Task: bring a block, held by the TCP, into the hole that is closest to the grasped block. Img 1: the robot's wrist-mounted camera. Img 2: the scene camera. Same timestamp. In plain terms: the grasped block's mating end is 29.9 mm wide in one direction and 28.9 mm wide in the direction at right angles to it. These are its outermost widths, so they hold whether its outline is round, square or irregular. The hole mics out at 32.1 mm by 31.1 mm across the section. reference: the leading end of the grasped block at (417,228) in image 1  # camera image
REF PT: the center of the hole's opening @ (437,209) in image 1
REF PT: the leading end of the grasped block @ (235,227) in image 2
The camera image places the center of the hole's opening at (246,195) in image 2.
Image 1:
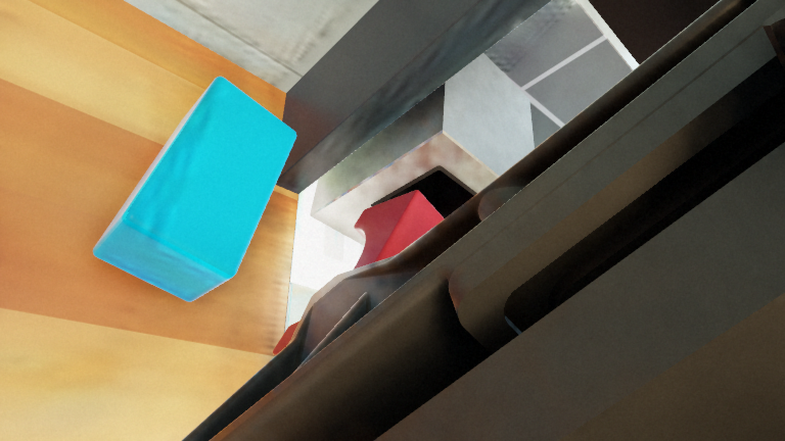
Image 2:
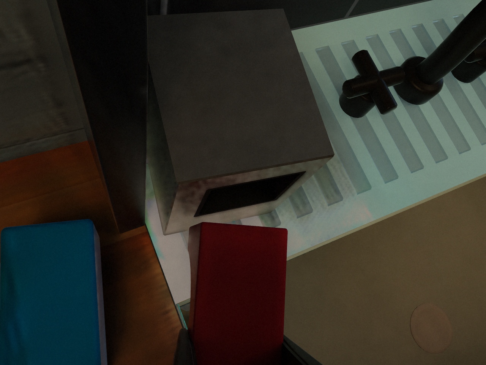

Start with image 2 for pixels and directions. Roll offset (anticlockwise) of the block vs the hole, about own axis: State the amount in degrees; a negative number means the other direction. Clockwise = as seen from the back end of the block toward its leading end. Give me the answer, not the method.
-1

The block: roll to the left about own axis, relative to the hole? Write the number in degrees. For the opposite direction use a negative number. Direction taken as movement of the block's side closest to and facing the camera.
-1

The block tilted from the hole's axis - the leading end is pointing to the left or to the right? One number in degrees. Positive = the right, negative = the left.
19

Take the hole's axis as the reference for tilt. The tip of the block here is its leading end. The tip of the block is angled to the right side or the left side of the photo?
It is angled to the right side.

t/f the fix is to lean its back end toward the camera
true

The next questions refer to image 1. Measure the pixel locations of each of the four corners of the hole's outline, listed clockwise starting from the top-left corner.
(376,205), (439,169), (498,214), (435,242)

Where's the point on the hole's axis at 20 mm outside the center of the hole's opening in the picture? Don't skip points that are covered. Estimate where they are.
(434,257)

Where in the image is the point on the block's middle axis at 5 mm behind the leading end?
(411,238)

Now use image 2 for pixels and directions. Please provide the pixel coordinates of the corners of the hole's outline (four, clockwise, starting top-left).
(211,190), (300,173), (273,199), (198,215)

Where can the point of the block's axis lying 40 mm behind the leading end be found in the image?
(228,343)

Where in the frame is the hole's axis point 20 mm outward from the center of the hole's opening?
(261,248)

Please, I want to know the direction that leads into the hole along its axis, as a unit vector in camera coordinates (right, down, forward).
[-0.26, -0.93, 0.27]

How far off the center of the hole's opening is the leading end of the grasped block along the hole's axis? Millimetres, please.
10 mm

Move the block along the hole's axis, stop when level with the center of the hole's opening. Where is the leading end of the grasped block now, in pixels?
(228,201)

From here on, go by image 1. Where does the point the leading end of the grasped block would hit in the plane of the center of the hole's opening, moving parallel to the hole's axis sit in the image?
(418,205)

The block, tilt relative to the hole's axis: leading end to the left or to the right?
right

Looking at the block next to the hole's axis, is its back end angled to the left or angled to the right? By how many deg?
left, 19 degrees

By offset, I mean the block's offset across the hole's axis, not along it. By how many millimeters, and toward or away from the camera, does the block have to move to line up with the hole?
2 mm away from the camera.

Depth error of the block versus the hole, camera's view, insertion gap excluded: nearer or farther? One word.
nearer
